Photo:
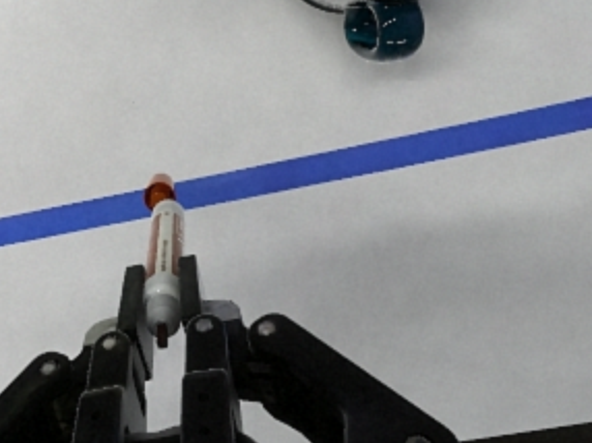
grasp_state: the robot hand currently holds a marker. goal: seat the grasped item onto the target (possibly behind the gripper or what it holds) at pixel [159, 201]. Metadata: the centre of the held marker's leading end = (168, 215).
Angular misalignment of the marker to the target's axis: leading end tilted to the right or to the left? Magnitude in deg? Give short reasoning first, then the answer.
Leading end at (168, 215)
50 mm back along its center line: (166, 256)
If it were straight, that would be at (164, 257)
The difference has a component of 2.1 px to the right
At about 2.26 px/mm, that's 2.1 / 2.26 = 0.9 mm
Its rear end leans asin(0.9 / 50) = 1° that way, so its leading end points to the left
So: Left, 1°
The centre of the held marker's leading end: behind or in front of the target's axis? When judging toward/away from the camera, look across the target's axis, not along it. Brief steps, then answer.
Leading end at (168, 215), target at (159, 201)
Gap along the axis ≈ 2.4 mm
Pushed straight on, it lands at (168, 213)
Its miss has a component of 10.6 px away from the viewer
Scale that way ≈ 1.76 px/mm
Offset = 10.6 / 1.76 = 6.0 mm
So: Behind
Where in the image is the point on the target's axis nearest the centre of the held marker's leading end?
(158, 202)
